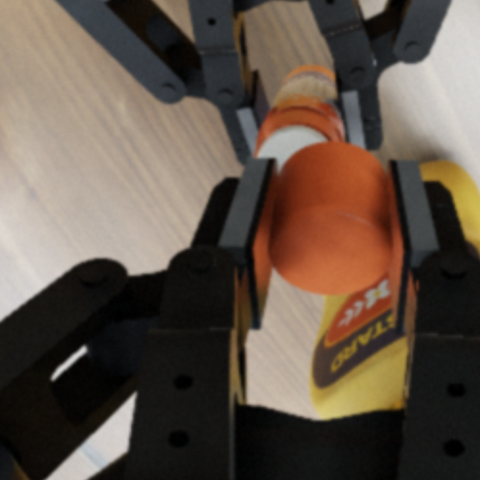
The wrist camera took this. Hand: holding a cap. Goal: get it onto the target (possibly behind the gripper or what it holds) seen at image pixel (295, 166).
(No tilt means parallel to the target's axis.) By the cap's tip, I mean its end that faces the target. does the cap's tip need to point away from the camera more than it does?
yes
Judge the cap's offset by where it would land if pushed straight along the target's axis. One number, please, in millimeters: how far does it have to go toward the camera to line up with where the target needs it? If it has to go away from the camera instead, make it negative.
-3.3 mm
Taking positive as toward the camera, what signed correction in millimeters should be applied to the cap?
-3.3 mm
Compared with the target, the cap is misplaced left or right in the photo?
Right
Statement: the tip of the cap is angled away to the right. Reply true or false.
false
